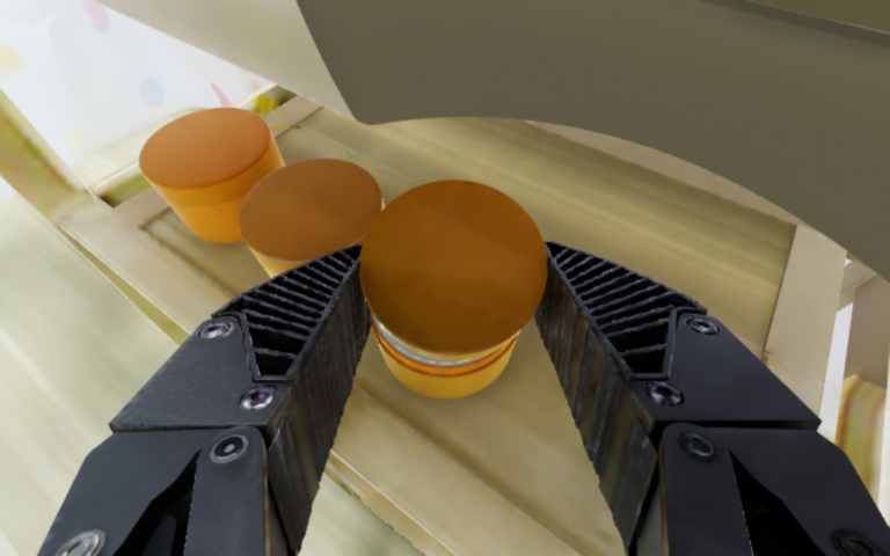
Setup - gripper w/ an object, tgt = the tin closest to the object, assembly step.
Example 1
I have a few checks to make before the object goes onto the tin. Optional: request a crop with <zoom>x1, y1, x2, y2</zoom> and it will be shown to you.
<zoom>260, 110, 530, 380</zoom>
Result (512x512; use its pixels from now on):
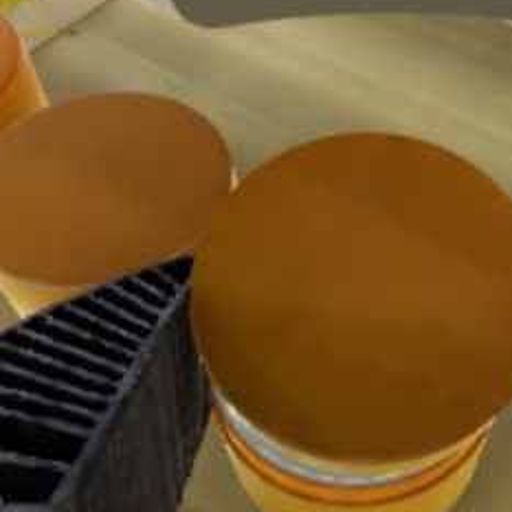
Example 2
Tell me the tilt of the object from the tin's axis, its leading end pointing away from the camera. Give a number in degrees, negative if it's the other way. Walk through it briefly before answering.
Leading end at (366, 310)
10 mm back along its center line: (366, 287)
If it were straight, that would be at (367, 271)
The difference has a component of 13.8 px nearer to the camera
At about 5.44 px/mm, that's 13.8 / 5.44 = 2.5 mm
Its rear end leans asin(2.5 / 10) = 14° that way, so its leading end points further from the camera
Final answer: 14
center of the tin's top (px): (353, 347)
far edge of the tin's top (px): (354, 234)
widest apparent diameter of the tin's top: 293 px
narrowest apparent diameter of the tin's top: 249 px
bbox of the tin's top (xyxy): [207, 236, 500, 485]
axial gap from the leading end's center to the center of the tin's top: 11.1 mm
